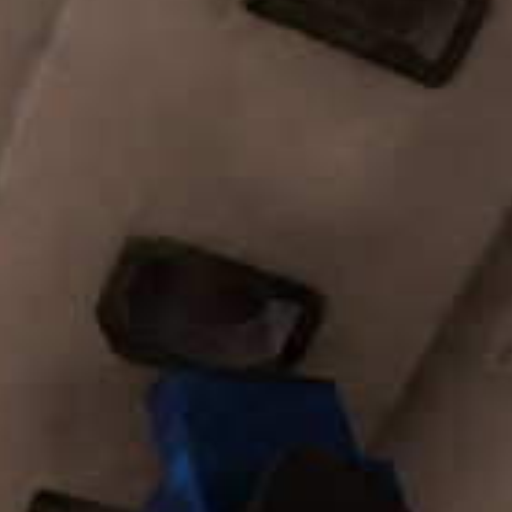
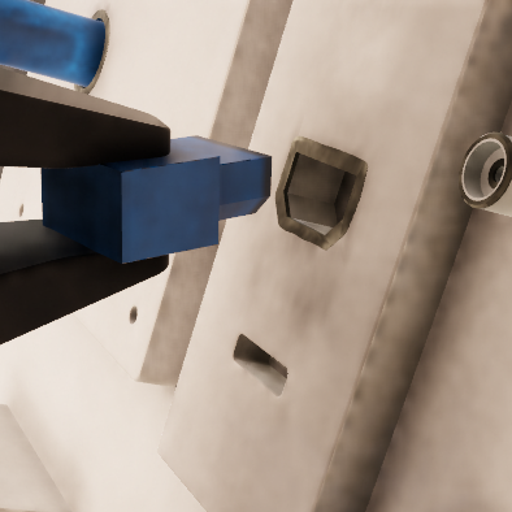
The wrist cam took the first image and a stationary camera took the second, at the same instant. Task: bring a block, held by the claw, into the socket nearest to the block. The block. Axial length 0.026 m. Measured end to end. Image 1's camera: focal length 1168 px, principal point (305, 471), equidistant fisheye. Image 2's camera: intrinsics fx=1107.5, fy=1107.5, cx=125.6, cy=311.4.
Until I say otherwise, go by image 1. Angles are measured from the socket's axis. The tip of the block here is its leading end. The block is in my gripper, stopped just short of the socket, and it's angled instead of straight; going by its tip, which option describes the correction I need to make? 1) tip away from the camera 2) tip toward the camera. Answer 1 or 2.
1
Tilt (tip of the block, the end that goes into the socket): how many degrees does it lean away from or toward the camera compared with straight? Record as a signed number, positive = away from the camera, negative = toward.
-22°
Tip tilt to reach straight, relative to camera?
22° away from the camera.
